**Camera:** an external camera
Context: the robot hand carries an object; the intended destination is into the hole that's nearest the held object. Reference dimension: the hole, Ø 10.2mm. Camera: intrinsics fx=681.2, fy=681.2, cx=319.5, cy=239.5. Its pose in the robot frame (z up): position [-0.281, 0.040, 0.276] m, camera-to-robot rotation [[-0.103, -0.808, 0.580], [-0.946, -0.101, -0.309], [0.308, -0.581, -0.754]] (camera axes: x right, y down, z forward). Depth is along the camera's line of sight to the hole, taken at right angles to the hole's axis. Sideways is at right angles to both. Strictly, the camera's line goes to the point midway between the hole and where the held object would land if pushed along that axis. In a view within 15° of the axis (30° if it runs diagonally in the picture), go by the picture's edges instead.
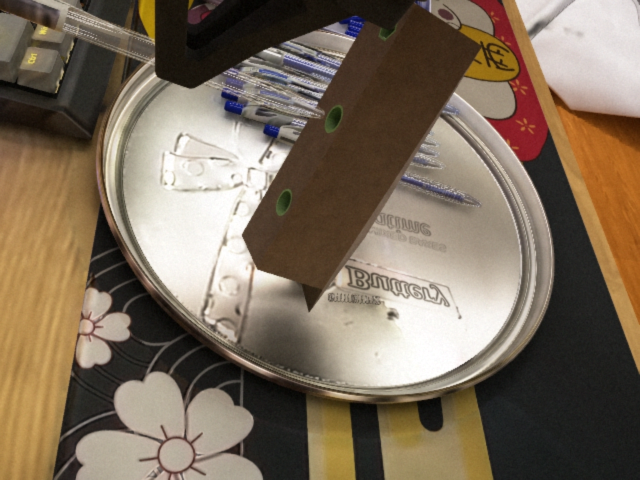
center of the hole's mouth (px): (333, 118)
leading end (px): (322, 114)
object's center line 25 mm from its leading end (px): (267, 94)
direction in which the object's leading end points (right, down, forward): [0.83, 0.21, 0.51]
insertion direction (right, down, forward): [0.80, 0.28, 0.53]
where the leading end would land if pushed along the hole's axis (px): (335, 121)
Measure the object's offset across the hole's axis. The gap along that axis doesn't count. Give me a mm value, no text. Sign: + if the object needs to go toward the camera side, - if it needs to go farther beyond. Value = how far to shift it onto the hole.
-2.4
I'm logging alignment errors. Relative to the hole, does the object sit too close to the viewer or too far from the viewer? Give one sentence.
It sits too close to the viewer.
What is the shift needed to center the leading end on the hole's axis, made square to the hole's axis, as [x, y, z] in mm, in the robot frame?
[2.2, 0.3, -1.0]
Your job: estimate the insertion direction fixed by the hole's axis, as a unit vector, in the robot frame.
[0.00, -0.95, -0.32]
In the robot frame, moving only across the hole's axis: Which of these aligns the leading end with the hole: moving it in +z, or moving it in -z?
-z
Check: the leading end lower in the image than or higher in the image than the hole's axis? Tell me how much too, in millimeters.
0.4 mm lower
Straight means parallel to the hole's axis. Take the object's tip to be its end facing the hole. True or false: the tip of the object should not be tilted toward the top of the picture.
True
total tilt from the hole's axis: 5°
